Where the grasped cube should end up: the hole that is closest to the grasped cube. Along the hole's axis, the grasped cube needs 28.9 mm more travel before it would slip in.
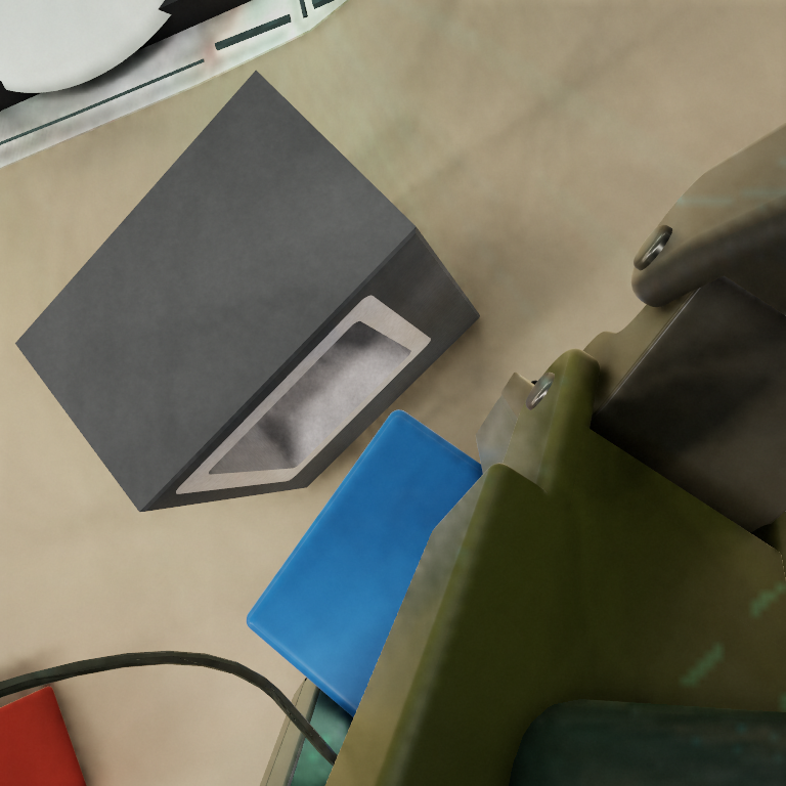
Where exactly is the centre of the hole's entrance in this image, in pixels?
[321, 405]
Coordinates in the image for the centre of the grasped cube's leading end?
[348, 510]
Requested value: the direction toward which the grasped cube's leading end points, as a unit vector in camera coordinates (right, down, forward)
[-0.80, -0.56, 0.24]
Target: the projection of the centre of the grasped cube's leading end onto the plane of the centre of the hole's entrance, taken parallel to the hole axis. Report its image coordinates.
[268, 415]
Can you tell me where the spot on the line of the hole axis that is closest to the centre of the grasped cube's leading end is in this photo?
[393, 488]
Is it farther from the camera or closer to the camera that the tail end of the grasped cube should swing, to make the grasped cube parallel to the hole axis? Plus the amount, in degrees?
Farther, 1.3°
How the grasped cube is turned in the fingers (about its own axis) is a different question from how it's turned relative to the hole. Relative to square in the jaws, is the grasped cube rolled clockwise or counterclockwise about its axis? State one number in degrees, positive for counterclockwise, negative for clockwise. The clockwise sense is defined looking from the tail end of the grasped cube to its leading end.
-10.6
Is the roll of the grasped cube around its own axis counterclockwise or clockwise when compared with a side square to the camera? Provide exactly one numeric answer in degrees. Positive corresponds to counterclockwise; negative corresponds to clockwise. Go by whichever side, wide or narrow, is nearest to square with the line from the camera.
8.6
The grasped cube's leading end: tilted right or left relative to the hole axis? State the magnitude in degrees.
Left, 12.1°
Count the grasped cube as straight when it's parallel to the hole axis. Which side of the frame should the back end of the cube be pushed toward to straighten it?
Left
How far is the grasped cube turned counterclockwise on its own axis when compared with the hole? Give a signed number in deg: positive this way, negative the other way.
-7.6
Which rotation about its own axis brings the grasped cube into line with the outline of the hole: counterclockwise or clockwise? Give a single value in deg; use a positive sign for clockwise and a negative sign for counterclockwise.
-7.6
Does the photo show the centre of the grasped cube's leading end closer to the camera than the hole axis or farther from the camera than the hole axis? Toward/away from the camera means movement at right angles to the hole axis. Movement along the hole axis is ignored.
Closer
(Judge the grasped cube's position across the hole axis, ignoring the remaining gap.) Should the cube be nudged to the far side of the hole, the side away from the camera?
Yes
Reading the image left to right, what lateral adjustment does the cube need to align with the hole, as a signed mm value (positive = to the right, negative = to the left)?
+11 mm
